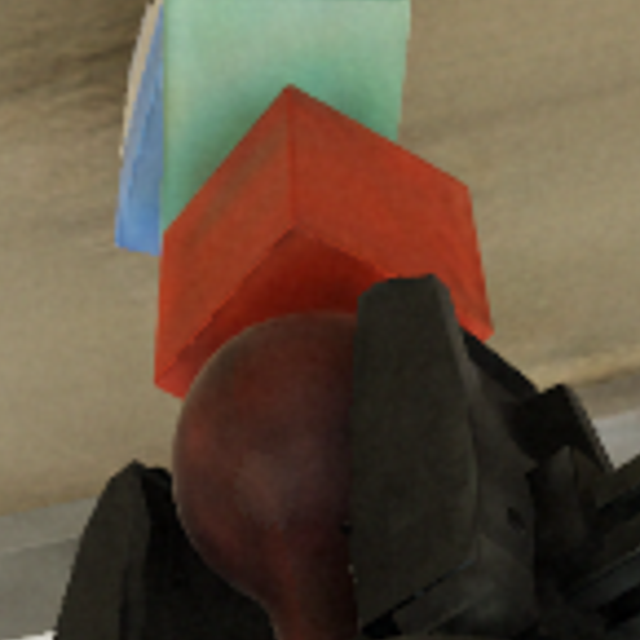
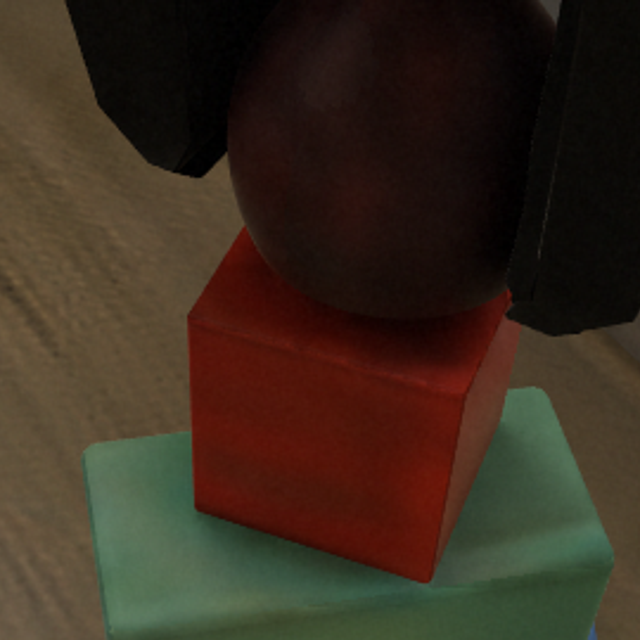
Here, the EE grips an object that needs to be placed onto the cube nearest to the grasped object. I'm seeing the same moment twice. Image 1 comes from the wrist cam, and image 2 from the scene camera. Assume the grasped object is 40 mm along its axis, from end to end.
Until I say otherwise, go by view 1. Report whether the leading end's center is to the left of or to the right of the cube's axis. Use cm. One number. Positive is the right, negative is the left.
0.0

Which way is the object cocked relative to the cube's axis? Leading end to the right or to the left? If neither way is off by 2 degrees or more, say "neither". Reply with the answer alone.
neither

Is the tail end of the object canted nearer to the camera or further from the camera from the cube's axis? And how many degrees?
0 degrees

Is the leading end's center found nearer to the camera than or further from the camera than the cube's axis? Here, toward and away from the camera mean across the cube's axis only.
Further

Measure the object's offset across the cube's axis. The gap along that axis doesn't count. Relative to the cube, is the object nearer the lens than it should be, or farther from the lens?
Farther
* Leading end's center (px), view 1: [318, 405]
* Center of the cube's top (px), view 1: [319, 362]
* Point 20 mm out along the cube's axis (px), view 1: [325, 486]
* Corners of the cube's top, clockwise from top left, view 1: [286, 220], [497, 332], [349, 486], [146, 392]
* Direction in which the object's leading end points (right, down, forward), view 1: [-0.05, -0.70, 0.71]
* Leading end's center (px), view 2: [392, 223]
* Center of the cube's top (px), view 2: [370, 268]
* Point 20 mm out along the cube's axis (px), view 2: [388, 88]
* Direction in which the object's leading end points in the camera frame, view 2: [-0.03, 0.62, 0.79]
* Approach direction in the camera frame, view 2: [-0.02, 0.62, 0.78]
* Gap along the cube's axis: 0.5 cm
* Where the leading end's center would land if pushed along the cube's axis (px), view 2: [387, 268]
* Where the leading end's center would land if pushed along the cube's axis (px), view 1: [316, 373]

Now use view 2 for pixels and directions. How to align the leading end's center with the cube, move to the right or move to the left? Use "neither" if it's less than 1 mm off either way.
Left

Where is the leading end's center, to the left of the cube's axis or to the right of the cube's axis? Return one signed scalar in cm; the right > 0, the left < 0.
0.2

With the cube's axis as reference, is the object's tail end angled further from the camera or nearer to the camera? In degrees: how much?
0 degrees

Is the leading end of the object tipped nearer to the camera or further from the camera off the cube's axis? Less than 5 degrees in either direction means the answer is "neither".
neither
